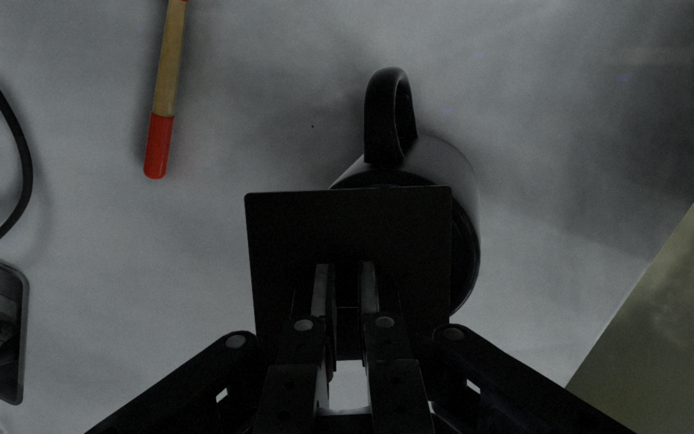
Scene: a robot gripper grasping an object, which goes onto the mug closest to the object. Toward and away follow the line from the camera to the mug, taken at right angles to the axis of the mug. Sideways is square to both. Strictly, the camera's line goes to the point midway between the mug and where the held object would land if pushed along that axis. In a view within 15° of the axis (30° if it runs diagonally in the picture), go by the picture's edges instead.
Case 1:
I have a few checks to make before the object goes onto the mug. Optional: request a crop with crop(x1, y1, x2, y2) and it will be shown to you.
crop(150, 4, 580, 434)
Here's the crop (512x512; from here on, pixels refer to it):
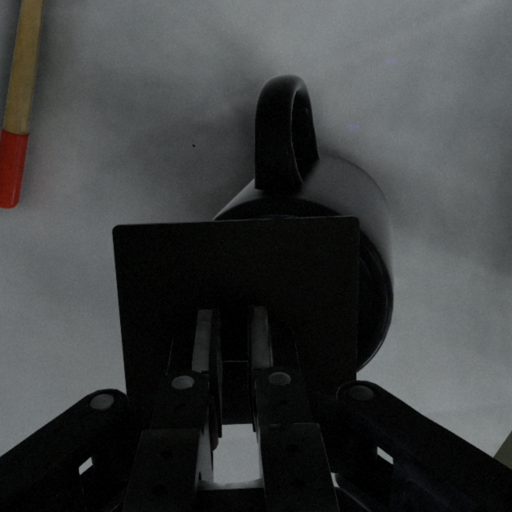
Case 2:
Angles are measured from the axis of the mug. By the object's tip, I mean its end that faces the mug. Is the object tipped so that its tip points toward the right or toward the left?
Its tip points toward the left.
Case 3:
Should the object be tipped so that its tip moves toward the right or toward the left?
Its tip should move toward the right.
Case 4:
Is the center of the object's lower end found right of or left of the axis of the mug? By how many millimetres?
Left, 9.1 mm
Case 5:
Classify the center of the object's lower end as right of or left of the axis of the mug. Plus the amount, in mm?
Left, 9.1 mm
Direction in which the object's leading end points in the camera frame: [-0.02, -0.25, 0.97]
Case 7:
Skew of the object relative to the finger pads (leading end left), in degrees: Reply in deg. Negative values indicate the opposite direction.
+1
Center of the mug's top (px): [282, 302]
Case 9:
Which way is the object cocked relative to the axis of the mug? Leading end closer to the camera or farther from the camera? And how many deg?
Farther, 12°
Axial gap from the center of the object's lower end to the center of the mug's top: 35.6 mm
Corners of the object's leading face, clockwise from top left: [112, 224], [358, 214], [354, 432], [132, 441]
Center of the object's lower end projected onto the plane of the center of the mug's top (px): [261, 291]
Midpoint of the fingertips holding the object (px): [234, 330]
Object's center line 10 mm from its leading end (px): [240, 345]
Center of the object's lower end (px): [239, 333]
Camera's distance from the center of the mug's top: 22.3 cm
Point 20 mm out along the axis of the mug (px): [272, 326]
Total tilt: 17°
